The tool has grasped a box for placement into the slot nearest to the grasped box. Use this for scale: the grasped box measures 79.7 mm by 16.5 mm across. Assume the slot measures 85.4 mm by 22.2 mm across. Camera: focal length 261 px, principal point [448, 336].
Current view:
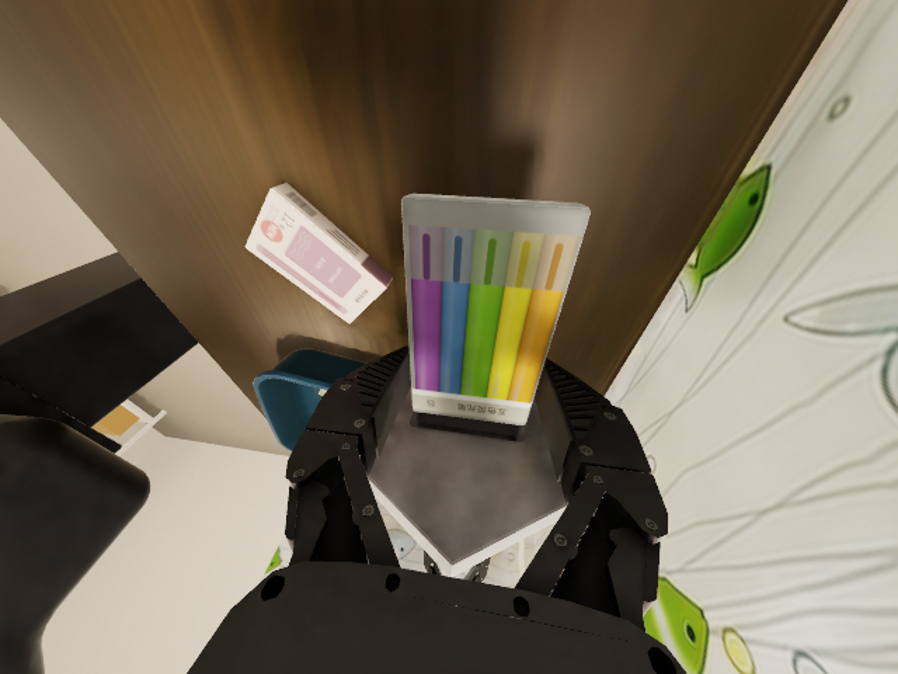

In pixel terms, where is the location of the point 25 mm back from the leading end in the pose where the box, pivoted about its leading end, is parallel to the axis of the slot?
[470, 389]
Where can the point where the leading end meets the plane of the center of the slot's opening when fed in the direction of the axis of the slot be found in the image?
[467, 421]
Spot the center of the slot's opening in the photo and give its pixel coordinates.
[467, 420]
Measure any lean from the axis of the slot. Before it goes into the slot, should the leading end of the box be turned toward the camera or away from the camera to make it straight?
away
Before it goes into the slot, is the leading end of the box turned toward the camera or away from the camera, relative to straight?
toward
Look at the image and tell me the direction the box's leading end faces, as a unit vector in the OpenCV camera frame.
[-0.04, 0.84, 0.55]
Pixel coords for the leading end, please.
[468, 411]
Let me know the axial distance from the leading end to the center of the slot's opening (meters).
0.0140
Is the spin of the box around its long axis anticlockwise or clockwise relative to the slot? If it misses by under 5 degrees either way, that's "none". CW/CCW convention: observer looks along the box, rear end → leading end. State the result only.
none
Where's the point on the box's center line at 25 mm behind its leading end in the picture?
[471, 385]
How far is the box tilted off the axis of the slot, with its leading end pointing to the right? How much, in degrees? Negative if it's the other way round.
0
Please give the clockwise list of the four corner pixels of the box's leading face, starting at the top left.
[417, 396], [522, 409], [525, 427], [412, 412]
